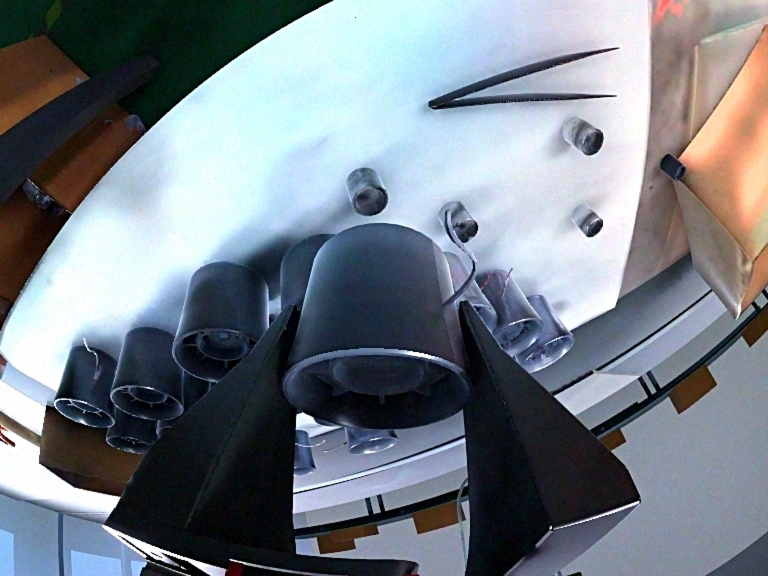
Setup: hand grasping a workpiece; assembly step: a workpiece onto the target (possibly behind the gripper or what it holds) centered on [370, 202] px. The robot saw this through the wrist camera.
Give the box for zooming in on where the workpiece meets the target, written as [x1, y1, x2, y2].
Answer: [220, 150, 540, 470]
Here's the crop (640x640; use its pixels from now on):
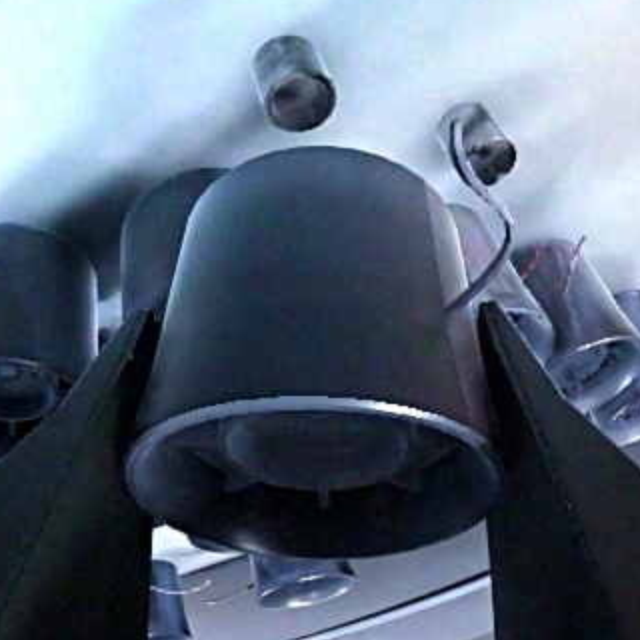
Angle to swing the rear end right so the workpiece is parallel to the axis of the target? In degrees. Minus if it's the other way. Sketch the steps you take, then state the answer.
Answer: Leading end at [321, 255]
50 mm back along its center line: [315, 501]
If it were straight, that would be at [396, 492]
The difference has a component of 78.7 px left
At about 6.78 px/mm, that's 78.7 / 6.78 = 11.6 mm
Its rear end leans asin(11.6 / 50) = 13° that way, so its leading end points right
So: +13
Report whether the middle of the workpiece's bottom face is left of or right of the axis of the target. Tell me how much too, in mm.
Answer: 6.2 mm left
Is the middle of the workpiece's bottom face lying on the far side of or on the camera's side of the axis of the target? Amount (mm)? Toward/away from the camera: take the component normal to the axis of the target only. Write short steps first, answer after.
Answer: Leading end at [321, 255], target at [300, 104]
Gap along the axis ≈ 44.6 mm
Pushed straight on, it lands at [280, 124]
Its miss has a component of 12.6 px away from the camera
Scale that way ≈ 3.42 px/mm
Offset = 12.6 / 3.42 = 3.7 mm
So: 3.7 mm to the far side
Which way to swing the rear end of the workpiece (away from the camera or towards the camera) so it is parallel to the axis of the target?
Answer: away
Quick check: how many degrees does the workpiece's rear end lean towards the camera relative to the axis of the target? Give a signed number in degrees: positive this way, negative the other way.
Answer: +4
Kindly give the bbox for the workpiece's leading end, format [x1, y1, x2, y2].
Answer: [186, 144, 457, 337]
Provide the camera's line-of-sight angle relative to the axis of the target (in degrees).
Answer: 35
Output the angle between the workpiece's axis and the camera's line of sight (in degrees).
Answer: 46
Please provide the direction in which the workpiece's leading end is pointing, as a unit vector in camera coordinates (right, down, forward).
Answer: [0.01, -0.74, 0.67]
